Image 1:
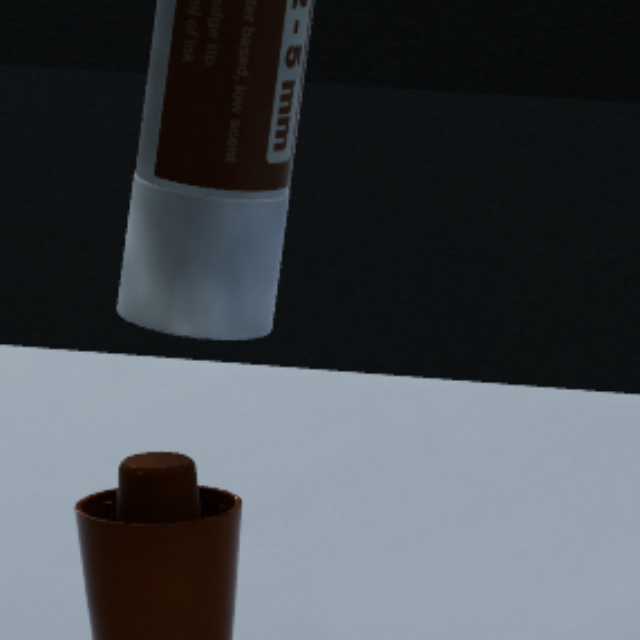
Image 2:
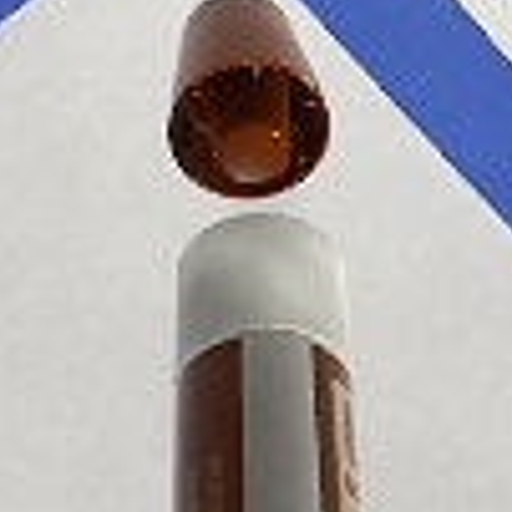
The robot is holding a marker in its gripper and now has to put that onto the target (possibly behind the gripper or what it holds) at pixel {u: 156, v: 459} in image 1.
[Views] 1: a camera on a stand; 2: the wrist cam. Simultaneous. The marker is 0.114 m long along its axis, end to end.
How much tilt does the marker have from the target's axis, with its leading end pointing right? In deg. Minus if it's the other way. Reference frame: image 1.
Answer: -9
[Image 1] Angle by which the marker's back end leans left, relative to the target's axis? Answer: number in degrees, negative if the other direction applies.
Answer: -9
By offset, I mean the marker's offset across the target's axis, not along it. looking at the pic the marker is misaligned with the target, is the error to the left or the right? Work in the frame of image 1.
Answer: to the right
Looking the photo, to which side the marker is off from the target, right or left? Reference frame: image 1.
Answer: Right
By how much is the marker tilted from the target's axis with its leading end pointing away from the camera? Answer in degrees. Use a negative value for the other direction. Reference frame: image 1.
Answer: -1
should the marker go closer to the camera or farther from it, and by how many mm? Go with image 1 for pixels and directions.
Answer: closer to the camera, 1.7 mm
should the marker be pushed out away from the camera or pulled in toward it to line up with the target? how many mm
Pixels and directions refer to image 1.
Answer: pulled in toward the camera, 1.7 mm
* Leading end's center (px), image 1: (194, 321)
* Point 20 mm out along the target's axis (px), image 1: (151, 288)
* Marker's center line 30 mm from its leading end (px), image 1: (227, 64)
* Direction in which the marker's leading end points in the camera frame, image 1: [-0.11, 0.96, 0.24]
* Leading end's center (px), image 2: (260, 272)
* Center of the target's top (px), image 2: (253, 156)
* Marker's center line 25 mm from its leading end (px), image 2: (266, 454)
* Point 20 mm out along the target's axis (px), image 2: (267, 258)
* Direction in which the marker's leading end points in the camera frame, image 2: [-0.04, -0.50, 0.87]
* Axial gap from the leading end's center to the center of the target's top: 15.6 mm
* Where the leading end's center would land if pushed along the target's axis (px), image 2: (249, 193)
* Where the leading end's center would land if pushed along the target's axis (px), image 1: (198, 454)
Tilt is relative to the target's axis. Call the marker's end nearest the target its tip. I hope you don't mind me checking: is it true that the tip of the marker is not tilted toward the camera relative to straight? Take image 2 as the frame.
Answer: No
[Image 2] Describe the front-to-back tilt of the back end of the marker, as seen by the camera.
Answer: Leaning away from the camera
